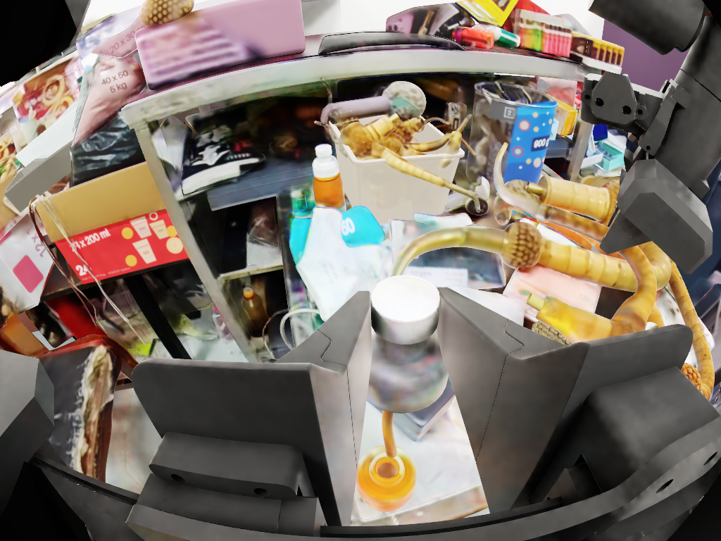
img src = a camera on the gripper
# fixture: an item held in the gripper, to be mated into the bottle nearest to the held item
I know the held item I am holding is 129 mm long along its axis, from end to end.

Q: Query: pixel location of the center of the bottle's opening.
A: [387, 467]
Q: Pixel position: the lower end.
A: [391, 453]
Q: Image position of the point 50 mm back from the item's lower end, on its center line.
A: [394, 416]
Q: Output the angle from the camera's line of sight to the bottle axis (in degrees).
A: 11 deg
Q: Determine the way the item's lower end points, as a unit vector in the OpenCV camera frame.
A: [0.05, 0.80, 0.60]
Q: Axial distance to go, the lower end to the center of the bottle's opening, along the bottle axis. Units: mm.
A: Unclear from nearly end-on: probably 0 to 20 mm. A side view would help.
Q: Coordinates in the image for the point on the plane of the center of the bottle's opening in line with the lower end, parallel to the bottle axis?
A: [391, 455]
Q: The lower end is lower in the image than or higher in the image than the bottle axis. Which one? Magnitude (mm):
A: higher, 7.4 mm
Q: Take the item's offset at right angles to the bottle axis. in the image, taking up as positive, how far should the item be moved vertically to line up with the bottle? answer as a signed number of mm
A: -7.4 mm
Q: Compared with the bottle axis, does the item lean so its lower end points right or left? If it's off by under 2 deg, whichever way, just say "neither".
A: neither
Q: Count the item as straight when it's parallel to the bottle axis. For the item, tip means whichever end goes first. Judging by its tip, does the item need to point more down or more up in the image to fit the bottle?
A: up
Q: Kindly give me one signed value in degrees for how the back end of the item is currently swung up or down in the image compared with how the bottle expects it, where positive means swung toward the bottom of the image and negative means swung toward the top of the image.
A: -8°
